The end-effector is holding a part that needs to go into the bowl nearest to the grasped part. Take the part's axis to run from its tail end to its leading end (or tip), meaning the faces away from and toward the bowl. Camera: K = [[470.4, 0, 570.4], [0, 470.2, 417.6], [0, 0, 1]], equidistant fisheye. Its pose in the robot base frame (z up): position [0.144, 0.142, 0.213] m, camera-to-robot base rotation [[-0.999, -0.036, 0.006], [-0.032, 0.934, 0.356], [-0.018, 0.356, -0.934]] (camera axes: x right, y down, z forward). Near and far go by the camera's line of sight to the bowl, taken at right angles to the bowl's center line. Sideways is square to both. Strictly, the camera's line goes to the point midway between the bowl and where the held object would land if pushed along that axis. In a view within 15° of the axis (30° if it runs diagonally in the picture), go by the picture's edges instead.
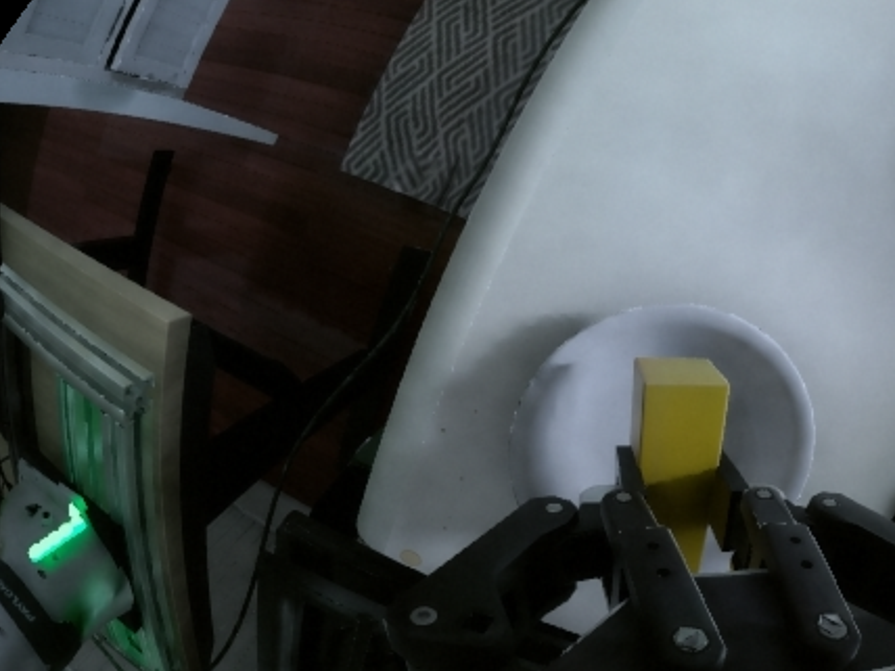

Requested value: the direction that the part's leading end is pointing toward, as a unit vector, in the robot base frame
[0.01, -0.04, -1.00]
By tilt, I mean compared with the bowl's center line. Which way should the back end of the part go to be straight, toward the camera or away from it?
Toward the camera, by 3°.
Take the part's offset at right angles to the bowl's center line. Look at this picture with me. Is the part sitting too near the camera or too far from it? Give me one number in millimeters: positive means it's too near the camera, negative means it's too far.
+13.4 mm
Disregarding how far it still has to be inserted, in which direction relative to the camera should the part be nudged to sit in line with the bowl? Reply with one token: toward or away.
away
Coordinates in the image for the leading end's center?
(663, 461)
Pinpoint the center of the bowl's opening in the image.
(669, 465)
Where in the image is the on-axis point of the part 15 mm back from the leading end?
(670, 481)
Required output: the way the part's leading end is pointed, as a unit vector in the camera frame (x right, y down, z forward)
[0.01, -0.40, 0.92]
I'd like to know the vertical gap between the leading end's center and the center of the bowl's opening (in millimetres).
19.5
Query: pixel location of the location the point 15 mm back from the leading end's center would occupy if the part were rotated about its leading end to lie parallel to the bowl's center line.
(669, 480)
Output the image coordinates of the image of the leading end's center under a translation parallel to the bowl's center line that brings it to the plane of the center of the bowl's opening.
(655, 440)
